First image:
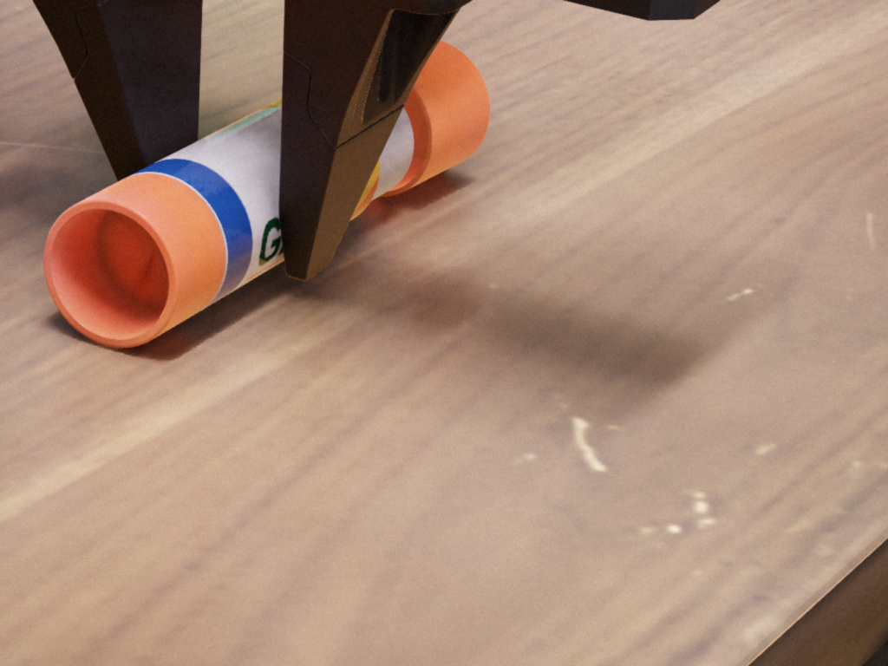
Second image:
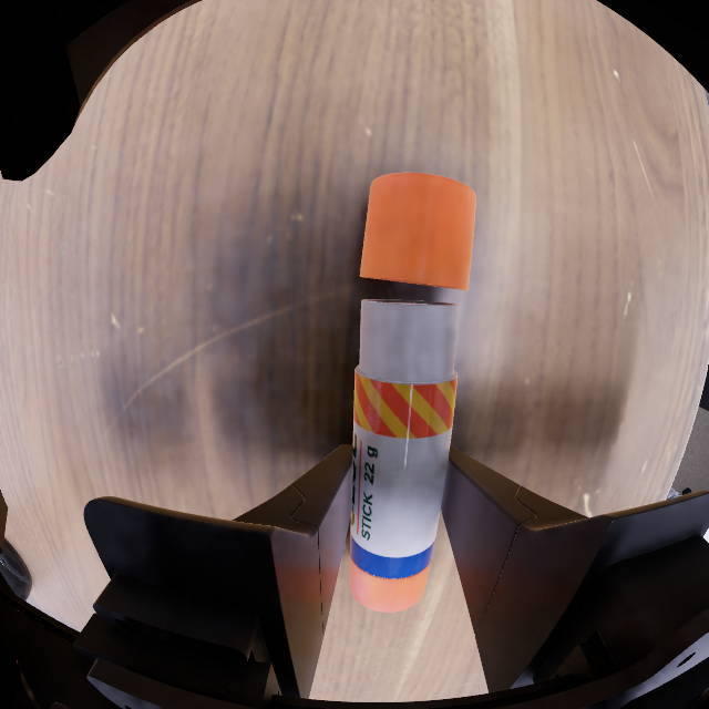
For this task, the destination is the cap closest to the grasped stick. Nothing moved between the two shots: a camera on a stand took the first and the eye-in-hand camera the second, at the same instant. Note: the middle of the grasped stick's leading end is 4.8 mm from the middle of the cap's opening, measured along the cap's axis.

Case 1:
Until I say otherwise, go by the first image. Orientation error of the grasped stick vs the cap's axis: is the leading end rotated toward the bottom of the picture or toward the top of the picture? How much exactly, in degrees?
Up, 2°

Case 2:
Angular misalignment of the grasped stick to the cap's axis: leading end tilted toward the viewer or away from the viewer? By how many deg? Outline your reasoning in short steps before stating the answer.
Leading end at (357, 136)
50 mm back along its center line: (237, 203)
If it were straight, that would be at (217, 199)
The difference has a component of 15.6 px toward the viewer
At about 4.35 px/mm, that's 15.6 / 4.35 = 3.6 mm
Its back end leans asin(3.6 / 50) = 4° that way, so its leading end points away from the viewer
So: Away, 4°
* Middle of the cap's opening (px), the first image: (372, 129)
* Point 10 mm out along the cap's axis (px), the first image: (346, 141)
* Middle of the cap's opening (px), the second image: (413, 283)
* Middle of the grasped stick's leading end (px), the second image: (409, 301)
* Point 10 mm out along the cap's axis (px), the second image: (408, 322)
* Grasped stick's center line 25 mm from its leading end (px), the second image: (404, 396)
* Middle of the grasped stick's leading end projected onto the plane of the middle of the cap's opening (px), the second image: (412, 282)
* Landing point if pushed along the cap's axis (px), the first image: (370, 130)
